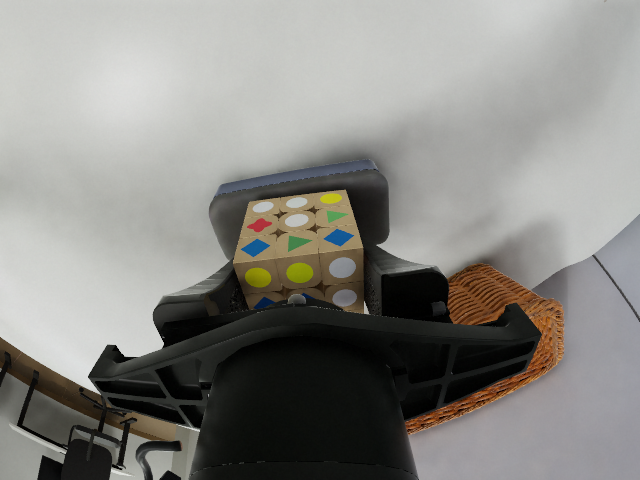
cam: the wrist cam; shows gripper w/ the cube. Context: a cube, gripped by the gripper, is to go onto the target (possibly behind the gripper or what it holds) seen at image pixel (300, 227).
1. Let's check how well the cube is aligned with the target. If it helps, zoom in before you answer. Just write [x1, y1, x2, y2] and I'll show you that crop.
[160, 70, 520, 430]
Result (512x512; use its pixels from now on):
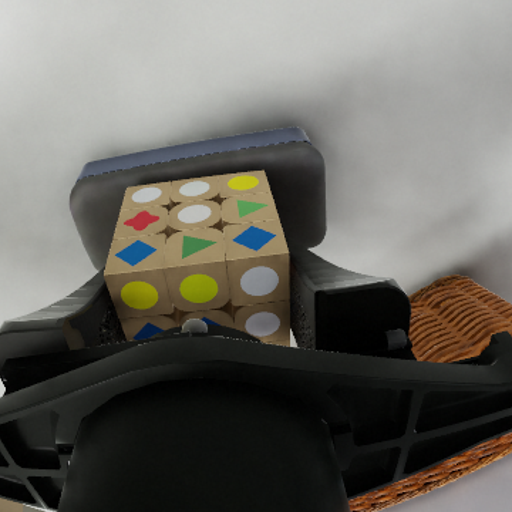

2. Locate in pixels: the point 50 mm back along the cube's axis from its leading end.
(205, 318)

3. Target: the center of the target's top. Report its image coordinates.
(200, 223)

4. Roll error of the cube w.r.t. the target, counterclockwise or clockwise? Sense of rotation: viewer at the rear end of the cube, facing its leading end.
clockwise

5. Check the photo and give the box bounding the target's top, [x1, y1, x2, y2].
[63, 153, 324, 282]

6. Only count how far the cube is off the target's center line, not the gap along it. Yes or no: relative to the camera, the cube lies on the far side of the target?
Yes

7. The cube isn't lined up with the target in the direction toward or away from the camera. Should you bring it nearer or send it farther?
Nearer

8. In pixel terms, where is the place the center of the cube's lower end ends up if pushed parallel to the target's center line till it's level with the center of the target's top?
(203, 227)

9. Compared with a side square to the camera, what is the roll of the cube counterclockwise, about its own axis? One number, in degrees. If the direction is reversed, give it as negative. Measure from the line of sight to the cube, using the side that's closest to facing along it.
+7

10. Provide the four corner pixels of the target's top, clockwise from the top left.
(63, 198), (322, 153), (324, 247), (101, 282)

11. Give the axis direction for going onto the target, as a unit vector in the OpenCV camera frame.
[-0.07, -0.64, 0.77]

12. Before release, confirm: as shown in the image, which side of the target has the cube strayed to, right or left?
Right

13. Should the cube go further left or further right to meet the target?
left

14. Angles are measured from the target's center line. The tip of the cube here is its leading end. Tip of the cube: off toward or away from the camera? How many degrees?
Away, 5°

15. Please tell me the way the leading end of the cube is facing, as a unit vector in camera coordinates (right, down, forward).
[-0.05, -0.57, 0.82]

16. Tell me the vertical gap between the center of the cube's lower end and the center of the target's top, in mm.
5.6 mm

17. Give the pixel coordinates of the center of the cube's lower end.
(203, 235)

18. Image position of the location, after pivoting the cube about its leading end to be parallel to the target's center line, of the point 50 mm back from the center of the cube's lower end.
(208, 326)

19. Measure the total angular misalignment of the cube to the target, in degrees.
5°
